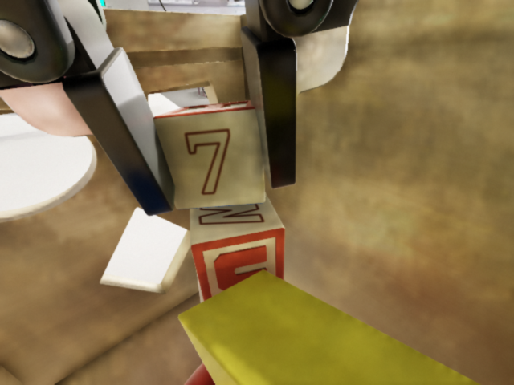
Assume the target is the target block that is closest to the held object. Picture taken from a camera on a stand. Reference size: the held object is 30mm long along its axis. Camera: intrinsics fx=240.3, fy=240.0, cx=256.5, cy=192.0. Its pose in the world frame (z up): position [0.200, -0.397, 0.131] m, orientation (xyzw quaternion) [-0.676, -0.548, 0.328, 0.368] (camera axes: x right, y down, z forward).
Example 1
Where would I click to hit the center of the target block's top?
[232, 209]

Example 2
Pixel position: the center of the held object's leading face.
[226, 189]

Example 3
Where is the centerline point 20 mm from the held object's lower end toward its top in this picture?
[217, 137]

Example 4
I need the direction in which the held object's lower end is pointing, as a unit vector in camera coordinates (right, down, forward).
[0.09, 0.90, 0.42]

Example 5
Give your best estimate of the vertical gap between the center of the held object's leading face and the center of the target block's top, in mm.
3 mm

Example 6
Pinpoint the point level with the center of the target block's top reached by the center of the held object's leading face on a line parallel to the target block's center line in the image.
[226, 195]

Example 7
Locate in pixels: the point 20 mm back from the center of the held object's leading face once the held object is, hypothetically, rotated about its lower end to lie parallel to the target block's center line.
[219, 138]

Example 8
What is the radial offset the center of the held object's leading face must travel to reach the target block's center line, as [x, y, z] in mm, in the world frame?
[9.7, 1.1, 0.0]

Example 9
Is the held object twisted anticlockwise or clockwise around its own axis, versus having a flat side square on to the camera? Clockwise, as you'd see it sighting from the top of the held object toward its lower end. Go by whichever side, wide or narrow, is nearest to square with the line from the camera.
Clockwise

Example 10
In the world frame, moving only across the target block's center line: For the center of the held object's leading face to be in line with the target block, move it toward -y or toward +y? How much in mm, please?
+y, 1 mm

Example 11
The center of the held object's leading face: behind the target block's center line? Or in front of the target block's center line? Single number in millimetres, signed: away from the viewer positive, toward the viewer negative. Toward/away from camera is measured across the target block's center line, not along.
10

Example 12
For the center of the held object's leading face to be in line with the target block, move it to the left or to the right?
Right

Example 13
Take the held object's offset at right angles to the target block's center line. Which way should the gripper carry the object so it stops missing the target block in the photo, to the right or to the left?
It should carry it to the right.

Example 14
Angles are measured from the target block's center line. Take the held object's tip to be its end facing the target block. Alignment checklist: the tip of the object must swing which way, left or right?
left

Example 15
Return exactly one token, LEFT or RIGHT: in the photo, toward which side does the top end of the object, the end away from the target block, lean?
LEFT

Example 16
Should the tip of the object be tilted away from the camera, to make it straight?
Yes

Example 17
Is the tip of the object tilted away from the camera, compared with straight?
No

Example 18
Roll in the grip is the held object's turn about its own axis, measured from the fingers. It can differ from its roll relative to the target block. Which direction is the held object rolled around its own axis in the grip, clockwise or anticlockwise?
Clockwise

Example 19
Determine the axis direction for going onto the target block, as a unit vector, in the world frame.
[0.00, 0.00, -1.00]

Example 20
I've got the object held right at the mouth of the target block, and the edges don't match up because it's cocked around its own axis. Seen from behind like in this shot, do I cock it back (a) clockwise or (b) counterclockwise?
b

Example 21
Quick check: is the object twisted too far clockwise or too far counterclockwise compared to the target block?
clockwise
